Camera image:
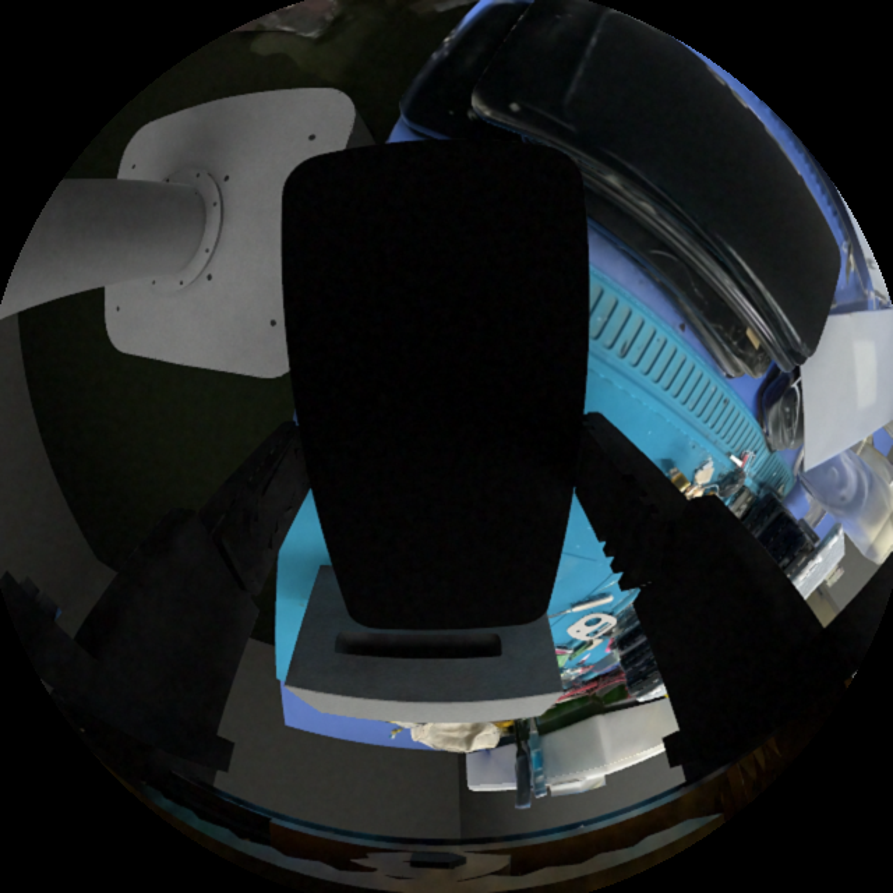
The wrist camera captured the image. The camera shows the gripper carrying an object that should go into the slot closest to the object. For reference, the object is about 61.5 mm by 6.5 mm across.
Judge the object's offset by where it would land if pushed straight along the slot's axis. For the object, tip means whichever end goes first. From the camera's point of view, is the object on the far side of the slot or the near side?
The near side
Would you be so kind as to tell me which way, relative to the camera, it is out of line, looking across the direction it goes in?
Toward the camera
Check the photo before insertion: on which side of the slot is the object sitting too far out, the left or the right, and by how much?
The right, 12.4 mm
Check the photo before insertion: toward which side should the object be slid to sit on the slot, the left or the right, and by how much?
The left, 12.4 mm
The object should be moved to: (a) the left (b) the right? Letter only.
a
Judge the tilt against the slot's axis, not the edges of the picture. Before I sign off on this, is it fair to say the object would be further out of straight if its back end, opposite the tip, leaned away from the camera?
Yes
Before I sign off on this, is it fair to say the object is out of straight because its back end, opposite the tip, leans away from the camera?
Yes
